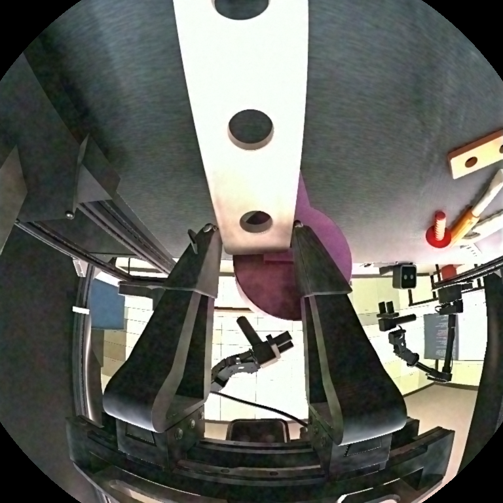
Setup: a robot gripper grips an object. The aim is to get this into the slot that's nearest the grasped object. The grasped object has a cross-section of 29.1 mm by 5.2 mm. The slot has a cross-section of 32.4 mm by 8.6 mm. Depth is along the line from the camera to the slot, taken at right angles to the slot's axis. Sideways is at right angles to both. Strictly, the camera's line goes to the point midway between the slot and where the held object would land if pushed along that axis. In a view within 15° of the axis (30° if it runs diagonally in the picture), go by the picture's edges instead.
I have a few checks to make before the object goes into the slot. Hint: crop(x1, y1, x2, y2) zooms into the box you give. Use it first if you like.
crop(130, 0, 440, 310)
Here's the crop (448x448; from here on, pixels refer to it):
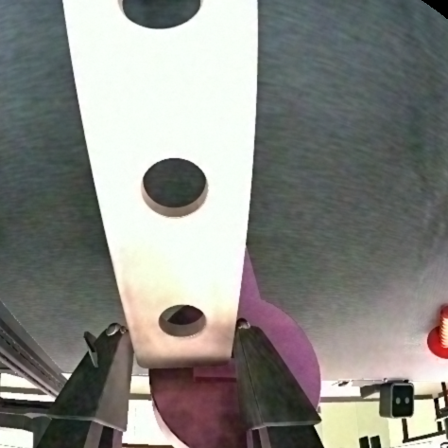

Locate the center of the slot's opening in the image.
(241, 370)

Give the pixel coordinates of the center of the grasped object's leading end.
(184, 361)

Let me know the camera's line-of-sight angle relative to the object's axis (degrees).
36 degrees

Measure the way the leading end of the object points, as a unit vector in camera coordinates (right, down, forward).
[0.05, 0.58, 0.81]

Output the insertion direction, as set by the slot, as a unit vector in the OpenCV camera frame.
[-0.05, 0.34, 0.94]

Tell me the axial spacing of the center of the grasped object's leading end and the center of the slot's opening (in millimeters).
2.6 mm

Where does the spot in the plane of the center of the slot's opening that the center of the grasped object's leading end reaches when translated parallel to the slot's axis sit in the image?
(183, 364)

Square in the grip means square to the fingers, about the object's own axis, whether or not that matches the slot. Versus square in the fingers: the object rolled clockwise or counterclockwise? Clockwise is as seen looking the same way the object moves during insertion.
counterclockwise

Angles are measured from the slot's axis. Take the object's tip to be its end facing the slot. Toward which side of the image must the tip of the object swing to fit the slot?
Left

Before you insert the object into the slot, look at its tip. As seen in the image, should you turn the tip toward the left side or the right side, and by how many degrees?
The left side, 12 degrees

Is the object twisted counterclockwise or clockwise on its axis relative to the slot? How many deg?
counterclockwise, 2 degrees

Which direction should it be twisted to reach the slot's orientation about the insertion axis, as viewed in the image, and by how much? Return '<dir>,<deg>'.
clockwise,2

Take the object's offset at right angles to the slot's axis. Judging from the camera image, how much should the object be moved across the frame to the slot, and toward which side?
18.1 mm toward the right

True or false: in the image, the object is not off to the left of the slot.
False

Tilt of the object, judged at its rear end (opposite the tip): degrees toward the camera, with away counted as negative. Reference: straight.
-12°
